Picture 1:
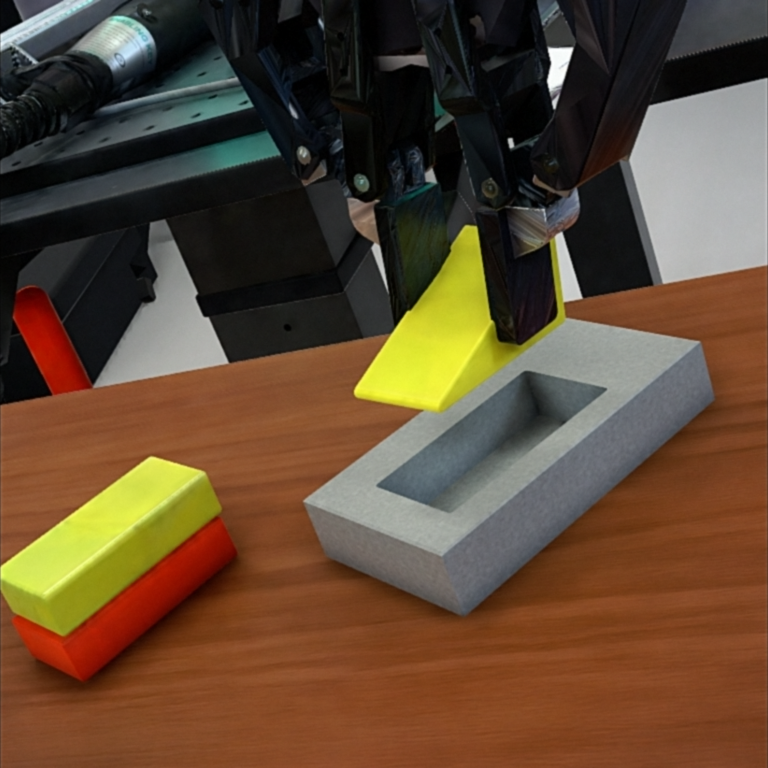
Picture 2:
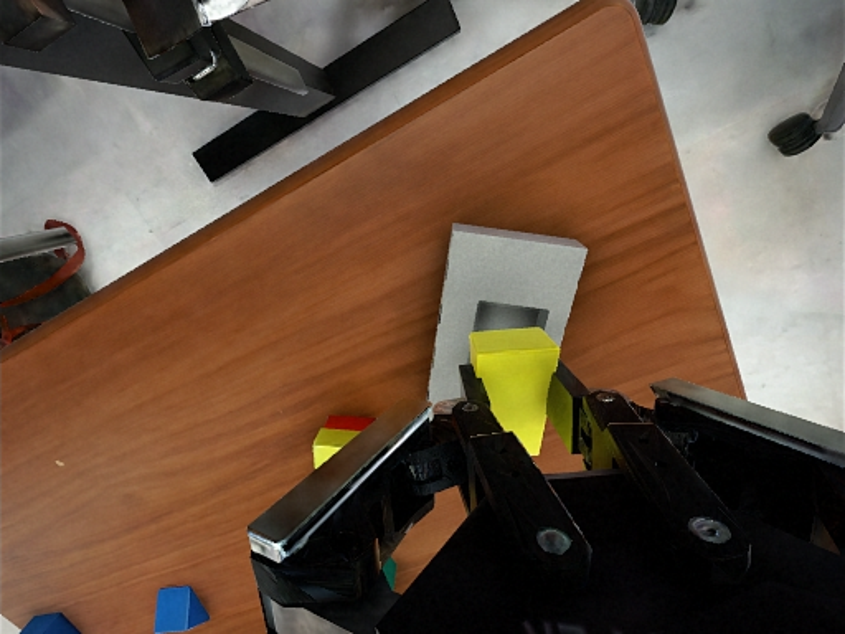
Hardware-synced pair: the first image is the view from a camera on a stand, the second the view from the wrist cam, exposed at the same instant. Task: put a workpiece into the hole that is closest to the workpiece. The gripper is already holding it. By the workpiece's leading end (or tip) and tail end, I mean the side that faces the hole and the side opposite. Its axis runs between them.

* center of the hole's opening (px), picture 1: [492, 437]
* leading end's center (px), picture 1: [463, 359]
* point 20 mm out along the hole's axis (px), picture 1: [471, 376]
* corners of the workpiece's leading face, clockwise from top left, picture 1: [353, 400], [480, 310], [567, 321], [443, 416]
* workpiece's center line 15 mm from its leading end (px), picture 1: [454, 308]
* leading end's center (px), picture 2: [505, 394]
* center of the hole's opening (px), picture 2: [500, 364]
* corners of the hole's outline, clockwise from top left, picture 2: [478, 300], [549, 309], [520, 421], [457, 412]
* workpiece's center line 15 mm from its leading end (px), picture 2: [513, 410]
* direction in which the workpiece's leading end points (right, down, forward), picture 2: [0.00, -0.26, 0.96]
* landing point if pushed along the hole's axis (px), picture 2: [499, 365]
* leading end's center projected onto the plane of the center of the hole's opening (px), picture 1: [490, 437]

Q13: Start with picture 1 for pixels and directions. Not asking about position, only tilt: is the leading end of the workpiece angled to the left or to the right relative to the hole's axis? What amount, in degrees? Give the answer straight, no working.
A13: 8 degrees left

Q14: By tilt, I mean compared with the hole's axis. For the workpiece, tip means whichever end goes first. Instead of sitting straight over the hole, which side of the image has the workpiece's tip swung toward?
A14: Left

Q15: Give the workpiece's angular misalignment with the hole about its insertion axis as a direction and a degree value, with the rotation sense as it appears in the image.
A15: anticlockwise 11 deg

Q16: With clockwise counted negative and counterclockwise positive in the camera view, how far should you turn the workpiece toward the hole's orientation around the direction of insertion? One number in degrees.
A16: -11°

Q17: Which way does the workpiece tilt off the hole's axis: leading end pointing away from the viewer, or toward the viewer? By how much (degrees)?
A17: 2 degrees toward

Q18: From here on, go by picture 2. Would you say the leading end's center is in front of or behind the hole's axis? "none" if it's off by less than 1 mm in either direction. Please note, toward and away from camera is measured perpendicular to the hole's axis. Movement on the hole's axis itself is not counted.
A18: none
